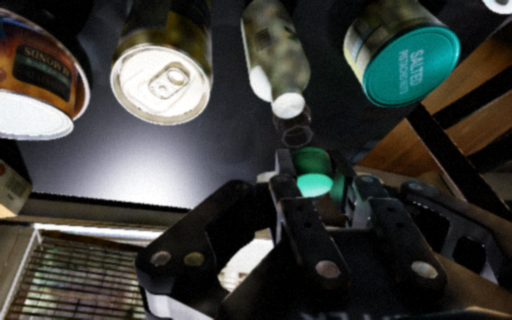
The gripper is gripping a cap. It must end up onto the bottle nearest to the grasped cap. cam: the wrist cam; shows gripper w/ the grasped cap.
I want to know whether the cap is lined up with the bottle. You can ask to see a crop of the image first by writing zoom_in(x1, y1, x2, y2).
zoom_in(260, 100, 360, 200)
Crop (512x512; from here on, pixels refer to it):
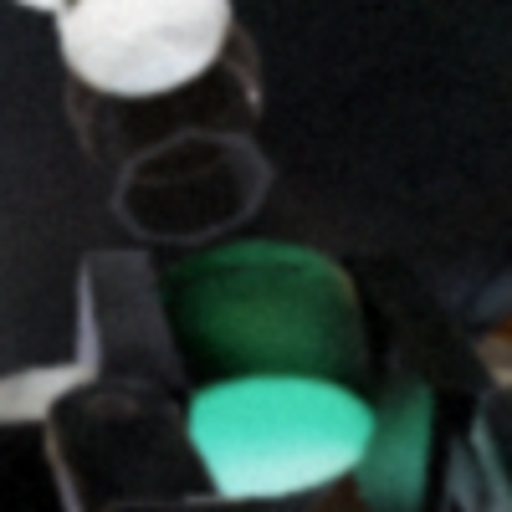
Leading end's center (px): (244, 312)
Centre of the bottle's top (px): (189, 189)
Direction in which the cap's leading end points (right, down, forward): [0.00, -0.78, 0.62]
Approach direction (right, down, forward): [-0.11, -0.76, 0.63]
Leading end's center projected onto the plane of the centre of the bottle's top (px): (206, 186)
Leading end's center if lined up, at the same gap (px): (226, 315)
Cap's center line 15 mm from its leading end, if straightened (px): (276, 417)
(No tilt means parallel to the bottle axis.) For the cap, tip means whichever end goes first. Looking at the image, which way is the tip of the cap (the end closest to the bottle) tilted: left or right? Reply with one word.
right
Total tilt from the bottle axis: 7°
